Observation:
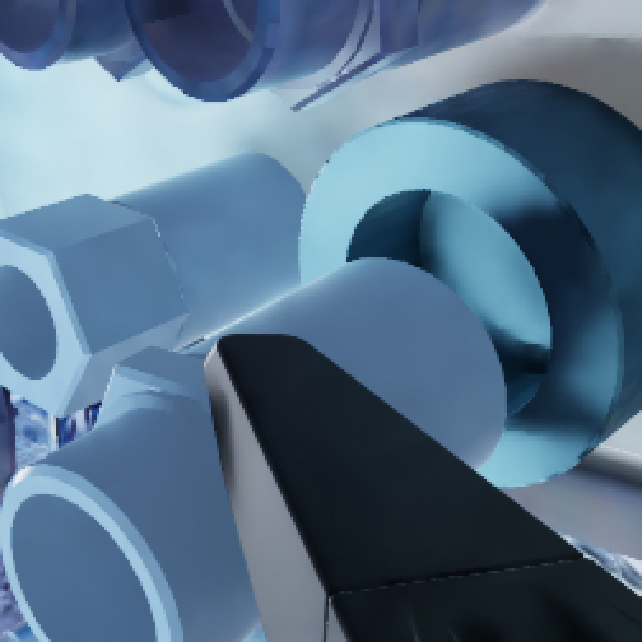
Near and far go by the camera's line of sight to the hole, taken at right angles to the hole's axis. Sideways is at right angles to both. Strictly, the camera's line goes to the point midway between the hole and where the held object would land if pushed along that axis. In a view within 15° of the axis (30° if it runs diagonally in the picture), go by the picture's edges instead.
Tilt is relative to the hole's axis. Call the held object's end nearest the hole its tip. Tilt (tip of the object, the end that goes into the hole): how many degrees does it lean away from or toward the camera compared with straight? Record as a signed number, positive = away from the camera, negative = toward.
4°

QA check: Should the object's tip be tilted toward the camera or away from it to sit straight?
The tip should be tilted 4° toward the camera.

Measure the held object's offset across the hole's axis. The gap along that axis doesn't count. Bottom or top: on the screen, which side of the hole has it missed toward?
bottom

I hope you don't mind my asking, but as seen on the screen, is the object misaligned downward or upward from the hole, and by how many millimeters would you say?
Downward, 4 mm

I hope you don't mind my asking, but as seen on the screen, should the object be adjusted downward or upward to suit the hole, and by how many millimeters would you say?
Upward, 4 mm

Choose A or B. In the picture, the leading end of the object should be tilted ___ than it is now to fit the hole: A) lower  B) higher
A

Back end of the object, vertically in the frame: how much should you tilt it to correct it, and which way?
2°, up
